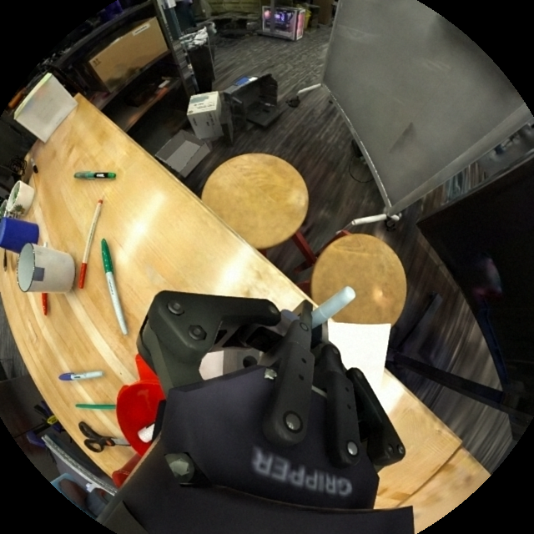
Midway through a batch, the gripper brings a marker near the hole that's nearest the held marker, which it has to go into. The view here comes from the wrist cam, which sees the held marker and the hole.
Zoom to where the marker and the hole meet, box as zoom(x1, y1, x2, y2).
zoom(200, 310, 300, 410)
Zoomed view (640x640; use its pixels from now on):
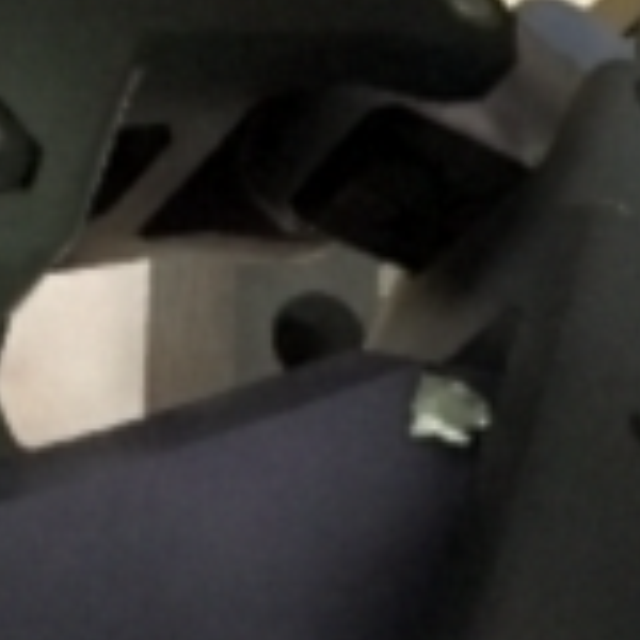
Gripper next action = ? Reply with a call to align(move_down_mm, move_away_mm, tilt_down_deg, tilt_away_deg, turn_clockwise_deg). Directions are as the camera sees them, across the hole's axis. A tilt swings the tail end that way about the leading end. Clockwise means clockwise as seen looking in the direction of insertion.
align(1.8, -2.0, 2, -1, 0)
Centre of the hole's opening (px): (320, 341)
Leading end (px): (382, 294)
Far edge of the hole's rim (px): (360, 320)
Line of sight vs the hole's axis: 28.3°
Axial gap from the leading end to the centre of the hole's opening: 18.9 mm
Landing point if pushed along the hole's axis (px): (324, 325)
